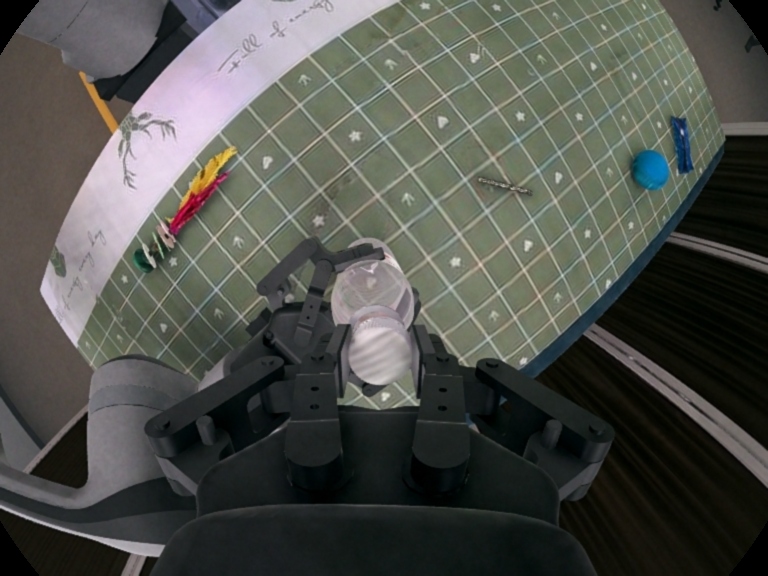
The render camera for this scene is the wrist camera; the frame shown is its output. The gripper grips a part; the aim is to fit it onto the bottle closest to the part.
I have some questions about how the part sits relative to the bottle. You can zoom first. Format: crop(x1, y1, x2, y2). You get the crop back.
crop(310, 260, 450, 400)
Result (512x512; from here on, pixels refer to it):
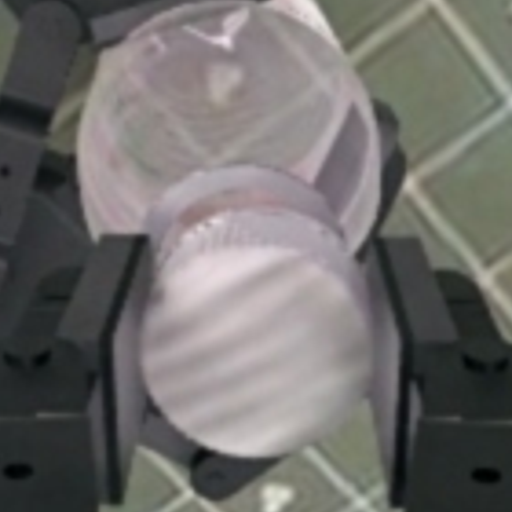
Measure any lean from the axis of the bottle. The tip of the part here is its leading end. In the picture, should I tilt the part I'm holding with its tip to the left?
Yes
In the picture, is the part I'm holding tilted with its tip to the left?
No
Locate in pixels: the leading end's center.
(259, 311)
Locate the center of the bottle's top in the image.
(241, 267)
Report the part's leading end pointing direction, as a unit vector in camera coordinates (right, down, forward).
[0.01, -0.19, 0.98]
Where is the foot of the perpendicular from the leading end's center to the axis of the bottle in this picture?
(246, 310)
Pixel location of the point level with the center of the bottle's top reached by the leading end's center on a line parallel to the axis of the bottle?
(253, 268)
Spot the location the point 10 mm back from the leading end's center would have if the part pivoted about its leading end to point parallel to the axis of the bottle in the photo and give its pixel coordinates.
(264, 344)
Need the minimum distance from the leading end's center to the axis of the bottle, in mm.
2
